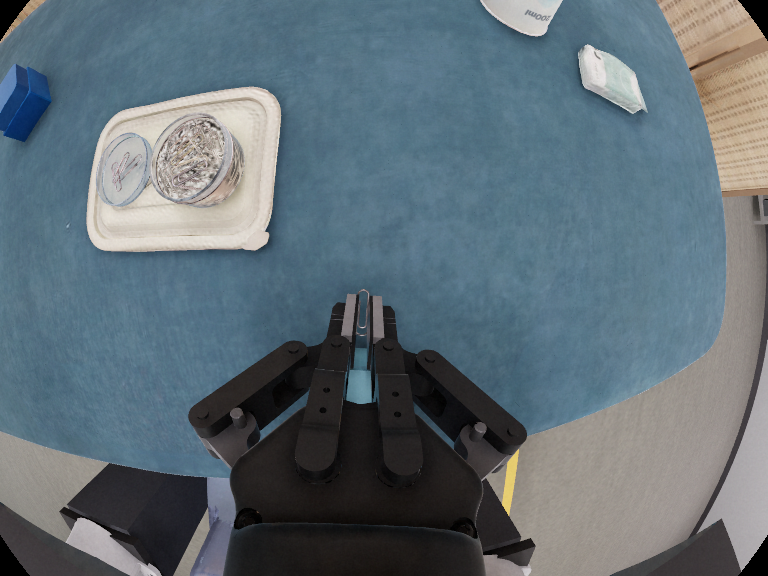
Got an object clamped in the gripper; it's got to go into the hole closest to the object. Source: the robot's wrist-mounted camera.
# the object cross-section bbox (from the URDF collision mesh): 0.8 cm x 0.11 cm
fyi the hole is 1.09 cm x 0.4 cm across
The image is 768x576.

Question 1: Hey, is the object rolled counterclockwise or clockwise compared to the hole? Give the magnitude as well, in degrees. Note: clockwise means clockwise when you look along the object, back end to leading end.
Can't tell exactly from this view: somewhere between 24.0° clockwise and 11.0° counterclockwise. I'd look again from closer, or from another side.

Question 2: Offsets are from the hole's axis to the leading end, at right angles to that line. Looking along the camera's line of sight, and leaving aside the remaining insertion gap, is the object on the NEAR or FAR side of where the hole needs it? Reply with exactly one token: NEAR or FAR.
FAR

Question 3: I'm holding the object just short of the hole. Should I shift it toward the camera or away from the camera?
I should shift it toward the camera.

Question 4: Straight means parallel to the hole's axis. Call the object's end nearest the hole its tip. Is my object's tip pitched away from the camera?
Yes.

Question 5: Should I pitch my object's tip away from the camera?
No.

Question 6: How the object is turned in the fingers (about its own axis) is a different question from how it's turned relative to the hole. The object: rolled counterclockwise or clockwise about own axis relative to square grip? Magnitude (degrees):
Unclear from this view: probably between 14.0° clockwise and 21.0° counterclockwise. A closer look or another angle would help.

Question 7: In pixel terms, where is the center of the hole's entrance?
(359, 367)

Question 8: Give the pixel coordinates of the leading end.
(361, 336)

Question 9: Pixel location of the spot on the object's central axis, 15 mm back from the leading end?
(363, 311)

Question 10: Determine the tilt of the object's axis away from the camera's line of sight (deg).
69.3

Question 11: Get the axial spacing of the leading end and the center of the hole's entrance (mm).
18

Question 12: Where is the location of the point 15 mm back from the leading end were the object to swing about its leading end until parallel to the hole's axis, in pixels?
(363, 311)

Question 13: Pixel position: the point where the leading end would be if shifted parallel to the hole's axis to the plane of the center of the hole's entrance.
(359, 364)
